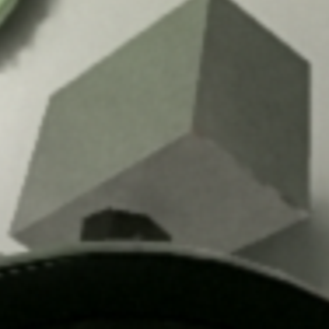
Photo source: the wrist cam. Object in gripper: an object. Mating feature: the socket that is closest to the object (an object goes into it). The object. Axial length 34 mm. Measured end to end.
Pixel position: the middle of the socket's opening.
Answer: (125, 238)
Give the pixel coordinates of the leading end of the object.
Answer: (140, 235)
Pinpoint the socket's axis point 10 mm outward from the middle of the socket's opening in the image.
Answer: (115, 290)
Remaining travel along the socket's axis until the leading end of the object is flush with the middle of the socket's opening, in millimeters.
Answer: 0.9 mm
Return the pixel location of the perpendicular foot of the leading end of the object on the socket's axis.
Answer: (124, 243)
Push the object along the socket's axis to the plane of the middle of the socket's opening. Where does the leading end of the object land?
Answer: (141, 231)
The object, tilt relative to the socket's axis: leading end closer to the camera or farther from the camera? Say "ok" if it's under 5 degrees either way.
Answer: ok
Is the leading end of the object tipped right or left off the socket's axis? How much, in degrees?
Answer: 2 degrees right
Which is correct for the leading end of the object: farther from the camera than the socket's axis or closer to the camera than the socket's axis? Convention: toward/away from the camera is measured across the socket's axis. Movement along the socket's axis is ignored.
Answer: Closer
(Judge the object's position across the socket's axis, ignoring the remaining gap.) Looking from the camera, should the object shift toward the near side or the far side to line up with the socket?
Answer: Far side
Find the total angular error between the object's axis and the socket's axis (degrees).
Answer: 2
